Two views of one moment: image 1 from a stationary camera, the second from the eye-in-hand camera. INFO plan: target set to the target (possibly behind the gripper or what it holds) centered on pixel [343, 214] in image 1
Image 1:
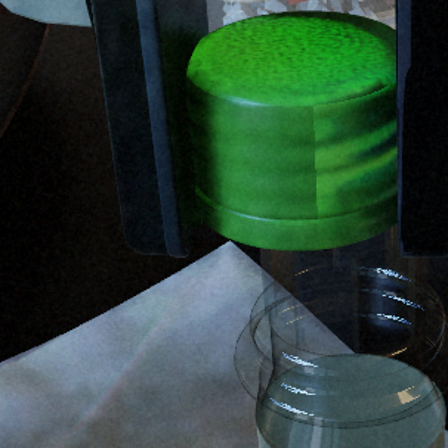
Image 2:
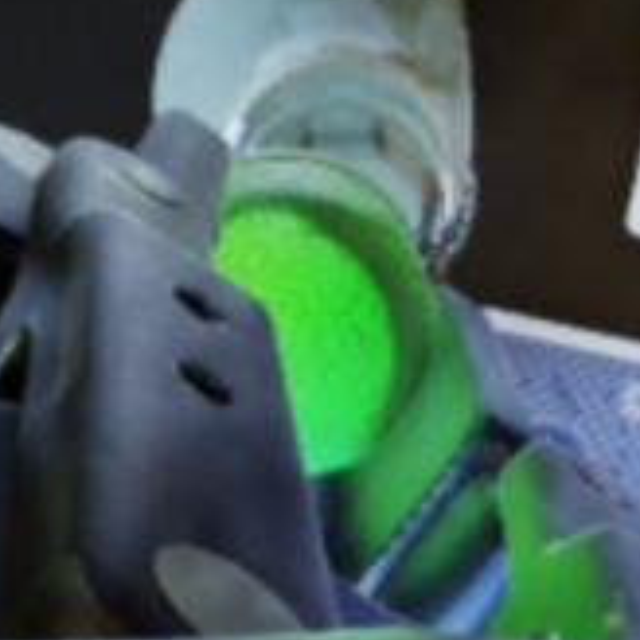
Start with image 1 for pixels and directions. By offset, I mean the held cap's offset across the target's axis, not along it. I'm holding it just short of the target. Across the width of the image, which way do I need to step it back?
To the right.
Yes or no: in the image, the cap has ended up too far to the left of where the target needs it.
Yes
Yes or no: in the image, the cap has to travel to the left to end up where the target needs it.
No
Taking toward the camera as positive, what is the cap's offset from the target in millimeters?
5 mm
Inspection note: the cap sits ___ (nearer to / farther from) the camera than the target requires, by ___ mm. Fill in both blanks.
Nearer to, 5 mm
